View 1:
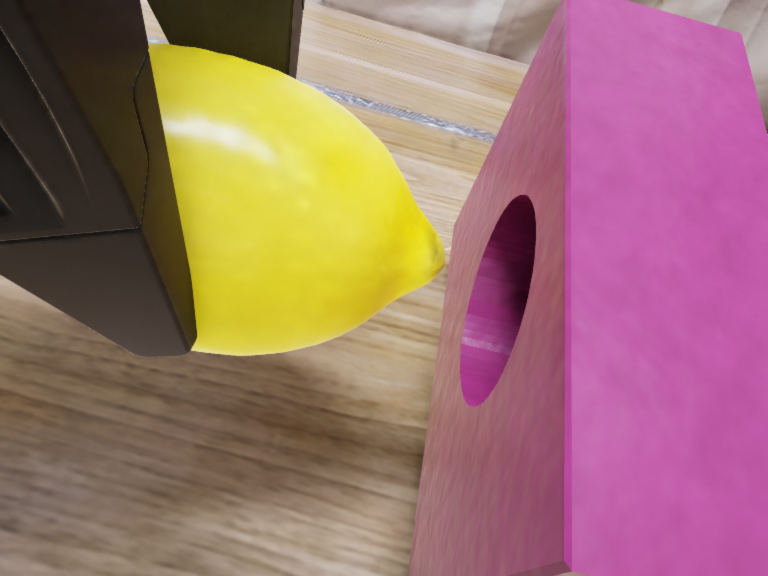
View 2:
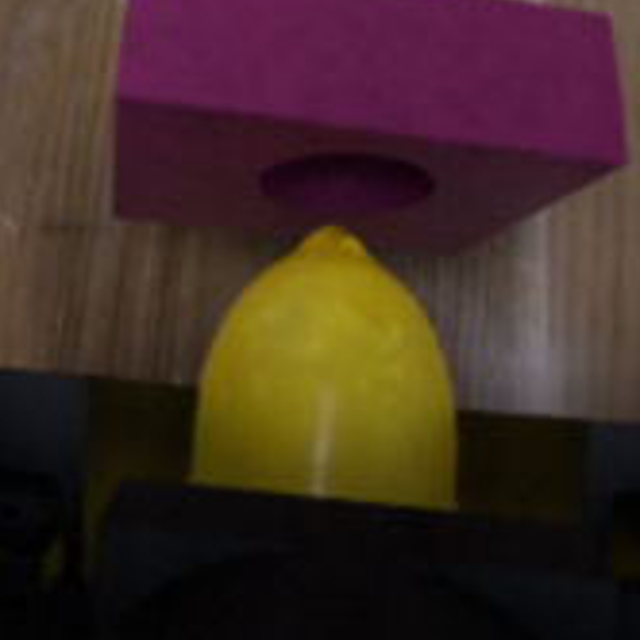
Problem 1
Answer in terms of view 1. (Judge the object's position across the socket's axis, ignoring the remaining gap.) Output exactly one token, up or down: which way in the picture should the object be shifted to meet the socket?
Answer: down
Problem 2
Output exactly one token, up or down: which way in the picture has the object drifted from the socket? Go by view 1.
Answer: up
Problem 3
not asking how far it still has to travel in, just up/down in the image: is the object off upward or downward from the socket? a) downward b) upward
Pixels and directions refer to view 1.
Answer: b
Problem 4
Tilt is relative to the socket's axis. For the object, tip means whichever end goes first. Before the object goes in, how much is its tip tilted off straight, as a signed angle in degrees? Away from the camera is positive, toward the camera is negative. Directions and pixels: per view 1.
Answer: -2.2°
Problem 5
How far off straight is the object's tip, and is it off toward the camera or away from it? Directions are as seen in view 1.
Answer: 2.2°, toward the camera
